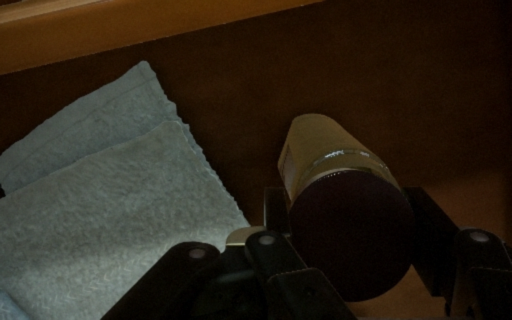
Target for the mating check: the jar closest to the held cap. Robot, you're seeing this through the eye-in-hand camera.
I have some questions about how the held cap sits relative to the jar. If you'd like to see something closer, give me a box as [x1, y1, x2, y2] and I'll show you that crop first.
[200, 90, 430, 320]
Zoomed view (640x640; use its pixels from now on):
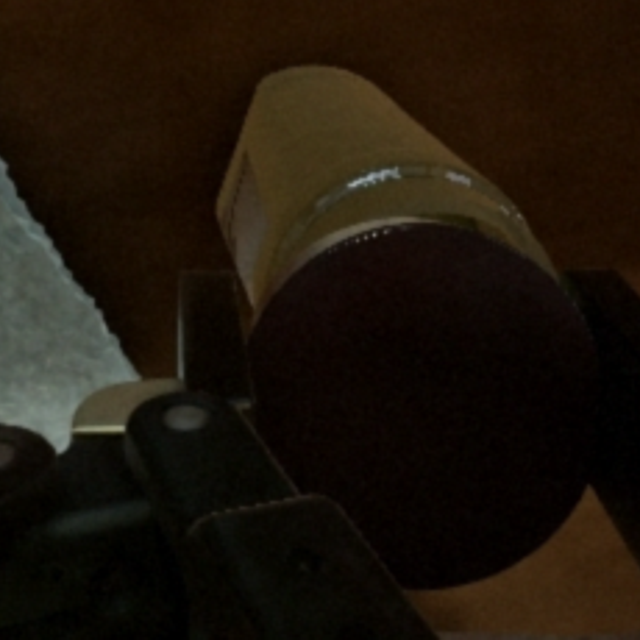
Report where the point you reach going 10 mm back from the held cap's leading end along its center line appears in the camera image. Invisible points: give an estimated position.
(418, 404)
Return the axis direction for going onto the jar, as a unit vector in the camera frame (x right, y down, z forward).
[-0.07, -0.28, 0.96]
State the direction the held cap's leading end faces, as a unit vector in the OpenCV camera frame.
[0.01, -0.02, 1.00]
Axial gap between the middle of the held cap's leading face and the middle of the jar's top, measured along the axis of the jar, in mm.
13 mm
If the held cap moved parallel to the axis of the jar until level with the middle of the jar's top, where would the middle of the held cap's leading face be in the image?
(378, 349)
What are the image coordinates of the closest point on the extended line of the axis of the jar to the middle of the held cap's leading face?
(455, 370)
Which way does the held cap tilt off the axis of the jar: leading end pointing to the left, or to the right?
Right
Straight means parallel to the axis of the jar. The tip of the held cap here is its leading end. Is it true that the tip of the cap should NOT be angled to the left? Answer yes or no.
no
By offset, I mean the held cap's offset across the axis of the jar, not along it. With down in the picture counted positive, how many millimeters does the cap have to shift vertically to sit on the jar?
-2 mm
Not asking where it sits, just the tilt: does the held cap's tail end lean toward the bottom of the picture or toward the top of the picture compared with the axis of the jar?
Up
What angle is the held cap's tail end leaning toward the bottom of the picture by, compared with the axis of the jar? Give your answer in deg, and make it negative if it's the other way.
-15.1
